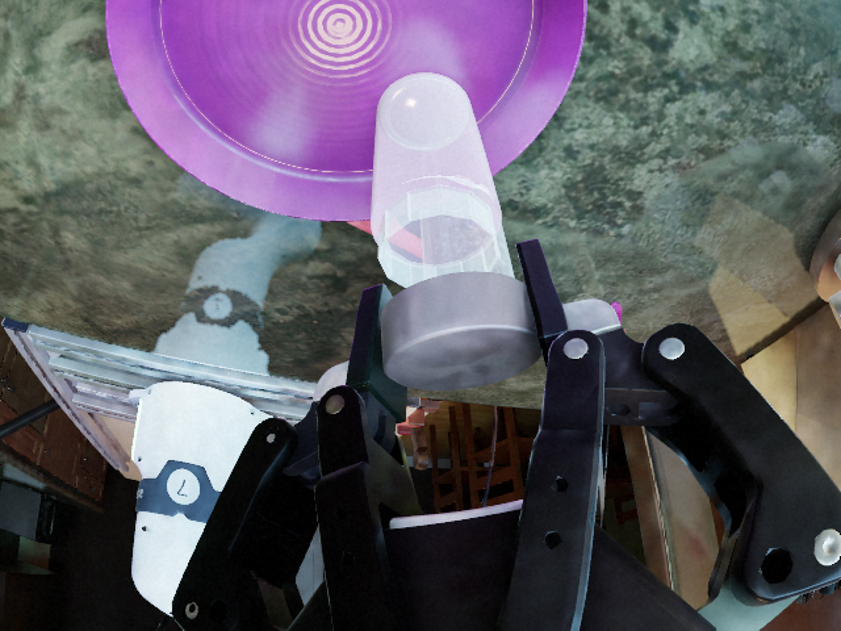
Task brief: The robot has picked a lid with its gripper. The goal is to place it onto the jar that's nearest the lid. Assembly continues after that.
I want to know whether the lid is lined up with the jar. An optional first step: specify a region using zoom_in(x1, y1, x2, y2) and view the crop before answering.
zoom_in(360, 170, 590, 400)
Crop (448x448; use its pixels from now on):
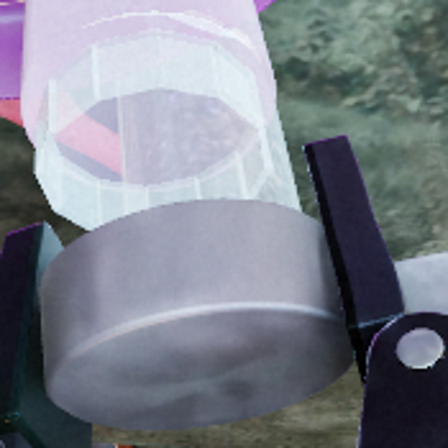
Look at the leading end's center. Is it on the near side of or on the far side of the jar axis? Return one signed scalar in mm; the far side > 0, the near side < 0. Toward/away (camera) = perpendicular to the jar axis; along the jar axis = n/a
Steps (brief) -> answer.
Leading end at [190, 282], jar at [155, 170]
Gap along the axis ≈ 20.0 mm
Pushed straight on, it lands at [177, 176]
Its miss has a component of 9.0 px to the far side
Scale that way ≈ 4.25 px/mm
Offset = 9.0 / 4.25 = 2.1 mm
So: +2.1
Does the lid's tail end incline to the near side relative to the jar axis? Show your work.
Leading end at [190, 282]
10 mm back along its center line: [200, 346]
If it were straight, that would be at [197, 343]
The difference has a component of 4.0 px to the far side
At about 3.62 px/mm, that's 4.0 / 3.62 = 1.1 mm
Its tail end leans asin(1.1 / 10) = 6° that way, so its leading end points to the near side
So: No
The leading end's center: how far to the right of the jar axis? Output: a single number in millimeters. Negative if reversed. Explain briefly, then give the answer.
Leading end at [190, 282], jar at [155, 170]
Gap along the axis ≈ 20.0 mm
Pushed straight on, it lands at [177, 176]
Its miss has a component of 20.9 px right
Scale that way ≈ 6.43 px/mm
Offset = 20.9 / 6.43 = 3.3 mm
So: +3.3
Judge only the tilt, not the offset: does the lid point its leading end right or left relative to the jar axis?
Left
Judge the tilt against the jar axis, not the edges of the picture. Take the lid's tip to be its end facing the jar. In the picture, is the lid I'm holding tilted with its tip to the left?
Yes
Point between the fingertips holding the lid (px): [191, 224]
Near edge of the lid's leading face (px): [184, 199]
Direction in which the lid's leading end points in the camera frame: [-0.10, -0.88, 0.47]
